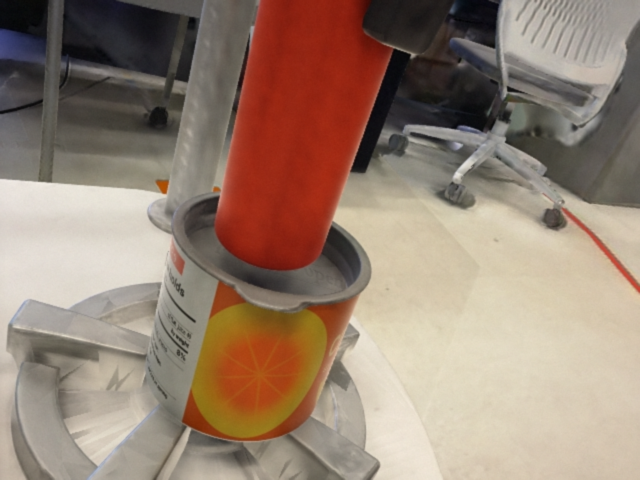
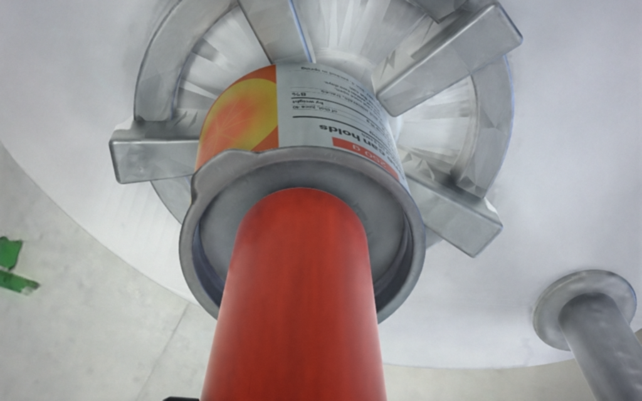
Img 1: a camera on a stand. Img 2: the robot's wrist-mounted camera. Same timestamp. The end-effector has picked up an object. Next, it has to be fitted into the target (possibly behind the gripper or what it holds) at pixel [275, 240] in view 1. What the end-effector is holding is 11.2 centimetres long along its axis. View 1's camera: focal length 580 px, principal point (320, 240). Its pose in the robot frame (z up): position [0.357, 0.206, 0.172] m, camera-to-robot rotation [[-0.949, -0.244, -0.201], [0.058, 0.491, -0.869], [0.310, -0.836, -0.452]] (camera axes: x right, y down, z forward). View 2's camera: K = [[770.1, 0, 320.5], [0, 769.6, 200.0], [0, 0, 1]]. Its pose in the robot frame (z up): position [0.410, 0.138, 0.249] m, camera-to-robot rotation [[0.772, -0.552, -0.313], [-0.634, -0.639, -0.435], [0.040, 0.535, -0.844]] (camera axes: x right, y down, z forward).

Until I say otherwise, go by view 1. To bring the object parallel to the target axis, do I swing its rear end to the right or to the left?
right
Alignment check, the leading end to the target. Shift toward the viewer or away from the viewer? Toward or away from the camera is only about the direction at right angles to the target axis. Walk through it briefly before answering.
View 1: leading end at (268, 237), target at (275, 240)
View 2: leading end at (301, 245), target at (303, 254)
Let g be the gap along the axis, d the offset away from view 1's camera, and s the offset to the right in view 1
s ≈ -2.3 mm
In view 1 it looks 0.3 mm out along the axis: 0.88 g + 0.48 d = 0.3
In view 2 it looks -0.5 mm across the axis (right is positive): 0.51 d - 0.86 s = -0.5
Solving: g = 3.0 mm, d = -4.9 mm
So: away
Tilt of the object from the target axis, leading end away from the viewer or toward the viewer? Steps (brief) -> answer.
If it were straight, the object would be seen about 62° from end-on
It's seen about 55° from end-on
Its rear end leans 62 - 55 = 7° toward the viewer, so its leading end points away from the viewer
So: away
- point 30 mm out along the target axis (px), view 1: (302, 156)
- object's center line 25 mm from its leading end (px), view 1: (287, 169)
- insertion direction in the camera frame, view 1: [-0.31, 0.84, 0.45]
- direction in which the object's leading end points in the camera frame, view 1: [-0.27, 0.78, 0.56]
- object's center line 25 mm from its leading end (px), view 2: (299, 296)
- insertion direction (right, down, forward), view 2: [-0.04, -0.53, 0.84]
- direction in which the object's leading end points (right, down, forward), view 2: [0.00, -0.43, 0.90]
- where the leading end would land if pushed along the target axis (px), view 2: (301, 238)
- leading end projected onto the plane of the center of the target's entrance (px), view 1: (265, 245)
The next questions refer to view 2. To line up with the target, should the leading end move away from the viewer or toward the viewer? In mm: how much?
away, 5.4 mm
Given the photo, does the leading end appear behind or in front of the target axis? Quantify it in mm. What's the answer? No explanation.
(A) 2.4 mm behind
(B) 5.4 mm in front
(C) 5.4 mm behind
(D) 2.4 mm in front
B
